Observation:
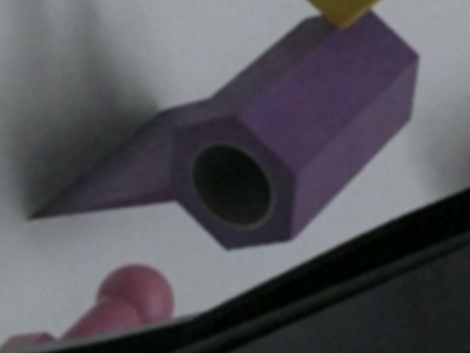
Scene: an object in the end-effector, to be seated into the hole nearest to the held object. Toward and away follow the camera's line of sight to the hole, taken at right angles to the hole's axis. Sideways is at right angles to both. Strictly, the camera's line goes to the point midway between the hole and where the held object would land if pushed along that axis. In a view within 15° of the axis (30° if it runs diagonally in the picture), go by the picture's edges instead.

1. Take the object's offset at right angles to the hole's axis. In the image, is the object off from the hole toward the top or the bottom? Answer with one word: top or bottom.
bottom
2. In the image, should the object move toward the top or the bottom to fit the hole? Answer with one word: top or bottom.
top
